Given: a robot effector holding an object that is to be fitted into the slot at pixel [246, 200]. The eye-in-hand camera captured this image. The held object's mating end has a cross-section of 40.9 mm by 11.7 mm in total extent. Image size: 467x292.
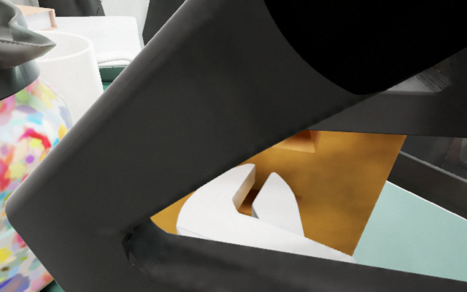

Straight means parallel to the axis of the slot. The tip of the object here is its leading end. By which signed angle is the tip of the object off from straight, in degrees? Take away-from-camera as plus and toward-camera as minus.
-13°
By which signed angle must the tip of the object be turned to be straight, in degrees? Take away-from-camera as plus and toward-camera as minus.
+13°
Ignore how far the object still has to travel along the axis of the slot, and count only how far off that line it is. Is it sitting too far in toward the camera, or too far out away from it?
Too far in toward the camera
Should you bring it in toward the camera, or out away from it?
Out away from it
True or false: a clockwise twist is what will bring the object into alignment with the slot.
True
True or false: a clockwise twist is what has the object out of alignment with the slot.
False
